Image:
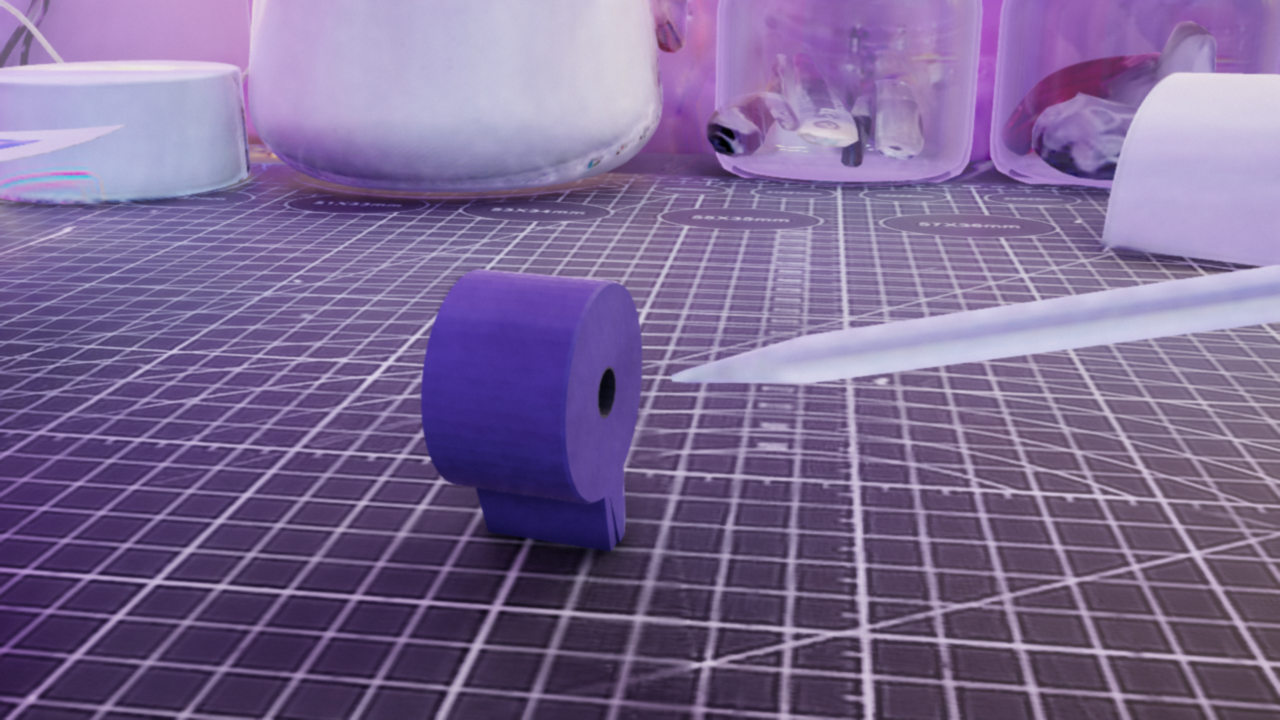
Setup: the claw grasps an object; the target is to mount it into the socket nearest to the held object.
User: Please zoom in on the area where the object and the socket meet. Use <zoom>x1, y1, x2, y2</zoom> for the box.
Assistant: <zoom>490, 230, 820, 560</zoom>
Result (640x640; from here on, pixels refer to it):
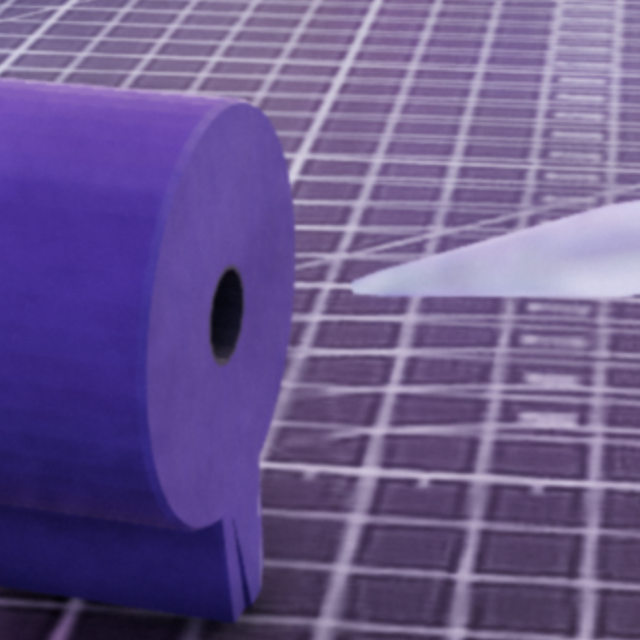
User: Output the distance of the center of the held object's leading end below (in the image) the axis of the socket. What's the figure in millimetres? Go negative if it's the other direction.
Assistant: -3.0
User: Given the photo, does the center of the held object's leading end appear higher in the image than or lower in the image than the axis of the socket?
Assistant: Higher
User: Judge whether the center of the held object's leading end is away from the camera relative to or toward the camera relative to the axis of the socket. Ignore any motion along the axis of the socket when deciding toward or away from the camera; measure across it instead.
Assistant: Toward
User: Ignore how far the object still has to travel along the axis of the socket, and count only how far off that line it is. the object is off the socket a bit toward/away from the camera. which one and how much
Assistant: toward, 3.6 mm
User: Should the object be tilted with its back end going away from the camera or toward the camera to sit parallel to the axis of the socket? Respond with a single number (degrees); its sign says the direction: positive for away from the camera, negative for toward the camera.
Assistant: 6
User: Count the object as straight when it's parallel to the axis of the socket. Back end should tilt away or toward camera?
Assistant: away
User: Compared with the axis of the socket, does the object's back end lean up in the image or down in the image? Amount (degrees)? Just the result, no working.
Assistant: Up, 13°
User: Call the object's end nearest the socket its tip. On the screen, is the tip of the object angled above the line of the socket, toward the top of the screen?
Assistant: No
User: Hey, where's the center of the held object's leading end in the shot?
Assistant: (353, 287)
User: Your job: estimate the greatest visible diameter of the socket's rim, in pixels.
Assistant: 92 px
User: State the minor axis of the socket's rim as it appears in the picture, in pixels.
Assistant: 30 px
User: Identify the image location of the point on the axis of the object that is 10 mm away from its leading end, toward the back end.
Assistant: (487, 268)
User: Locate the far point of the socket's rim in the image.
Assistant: (242, 316)
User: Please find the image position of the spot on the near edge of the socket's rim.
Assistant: (211, 313)
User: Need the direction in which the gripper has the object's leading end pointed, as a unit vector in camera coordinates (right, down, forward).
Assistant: [-0.91, 0.13, 0.39]
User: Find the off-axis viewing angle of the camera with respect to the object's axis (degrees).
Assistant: 69°
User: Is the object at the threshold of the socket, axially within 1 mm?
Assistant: No
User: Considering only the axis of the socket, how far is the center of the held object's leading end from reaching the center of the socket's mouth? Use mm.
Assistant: 10.4 mm
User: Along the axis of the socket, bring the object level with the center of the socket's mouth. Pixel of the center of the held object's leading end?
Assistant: (215, 272)
